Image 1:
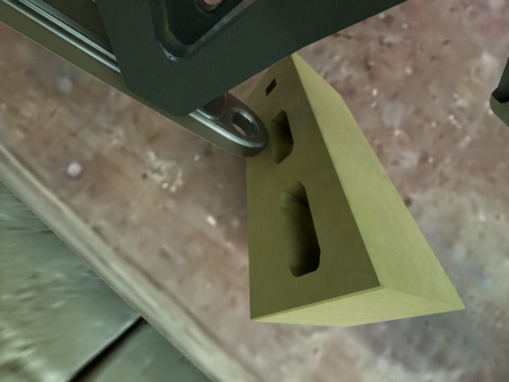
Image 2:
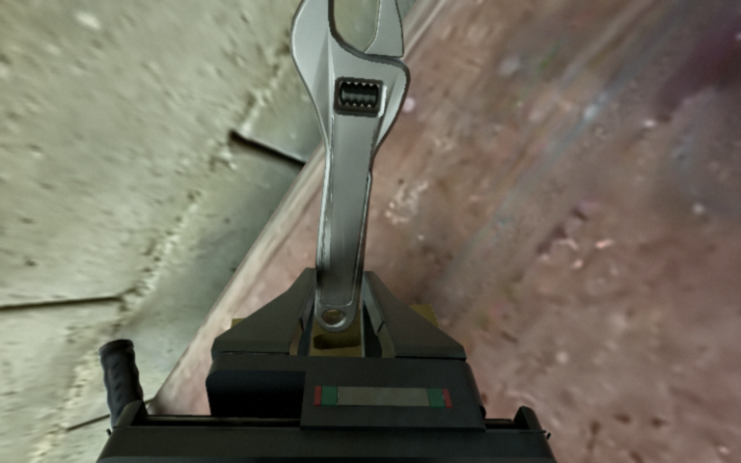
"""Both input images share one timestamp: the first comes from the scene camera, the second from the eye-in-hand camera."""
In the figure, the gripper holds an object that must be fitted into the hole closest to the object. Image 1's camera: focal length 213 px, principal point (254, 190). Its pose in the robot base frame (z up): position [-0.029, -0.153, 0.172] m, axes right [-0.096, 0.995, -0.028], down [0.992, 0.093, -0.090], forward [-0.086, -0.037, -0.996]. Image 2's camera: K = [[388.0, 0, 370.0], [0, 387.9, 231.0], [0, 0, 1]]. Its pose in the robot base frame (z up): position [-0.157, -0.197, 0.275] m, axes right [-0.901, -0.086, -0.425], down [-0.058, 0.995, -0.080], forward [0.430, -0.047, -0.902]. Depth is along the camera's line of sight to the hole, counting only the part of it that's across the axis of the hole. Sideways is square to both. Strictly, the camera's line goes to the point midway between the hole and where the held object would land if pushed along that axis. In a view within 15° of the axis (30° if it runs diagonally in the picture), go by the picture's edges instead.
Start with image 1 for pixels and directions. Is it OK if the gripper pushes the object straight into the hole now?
No. Tilt the object's tail end 4 degrees closer to the camera, pivoting on its leading end. Roll it 5 degrees counterclockwise, as seen from its tail end. Shift the object 5.5 mm up in the image. Then guide it straight in.
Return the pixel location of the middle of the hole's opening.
(279, 135)
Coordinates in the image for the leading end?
(266, 144)
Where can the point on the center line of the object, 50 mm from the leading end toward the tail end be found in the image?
(123, 53)
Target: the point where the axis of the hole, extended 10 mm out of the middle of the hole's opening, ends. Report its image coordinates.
(258, 121)
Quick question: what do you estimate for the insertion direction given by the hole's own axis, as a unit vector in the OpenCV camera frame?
[0.80, 0.35, 0.49]
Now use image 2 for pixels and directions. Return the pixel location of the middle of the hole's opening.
(338, 340)
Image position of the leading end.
(333, 329)
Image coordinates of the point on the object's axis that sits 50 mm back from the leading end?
(341, 253)
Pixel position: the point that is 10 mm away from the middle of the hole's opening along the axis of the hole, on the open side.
(338, 327)
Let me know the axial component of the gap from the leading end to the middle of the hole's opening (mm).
2.5 mm
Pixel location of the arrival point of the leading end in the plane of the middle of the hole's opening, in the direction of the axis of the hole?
(333, 333)
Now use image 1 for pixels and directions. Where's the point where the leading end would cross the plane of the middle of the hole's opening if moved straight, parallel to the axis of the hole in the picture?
(271, 147)
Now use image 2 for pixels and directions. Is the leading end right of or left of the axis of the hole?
Left
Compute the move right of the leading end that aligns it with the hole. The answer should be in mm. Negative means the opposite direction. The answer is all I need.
+2.2
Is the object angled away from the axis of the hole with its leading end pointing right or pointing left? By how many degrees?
Left, 4 degrees
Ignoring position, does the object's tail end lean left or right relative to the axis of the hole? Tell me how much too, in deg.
Right, 4 degrees
